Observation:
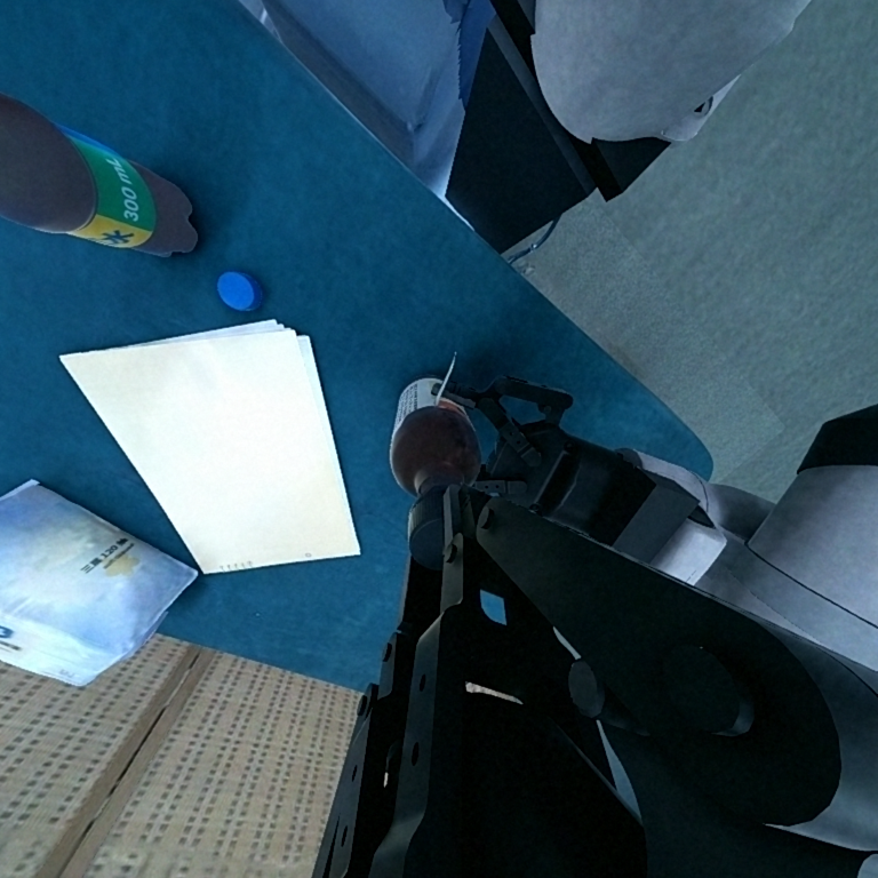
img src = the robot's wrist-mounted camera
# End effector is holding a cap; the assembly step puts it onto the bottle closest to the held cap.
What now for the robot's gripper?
Shift the cap 1 mm right and 8 mm away from the camera. Then push it straight on.
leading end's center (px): (441,516)
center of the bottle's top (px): (442,500)
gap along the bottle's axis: 23 mm
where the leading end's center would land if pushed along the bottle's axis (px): (437,488)
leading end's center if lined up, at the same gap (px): (445,528)
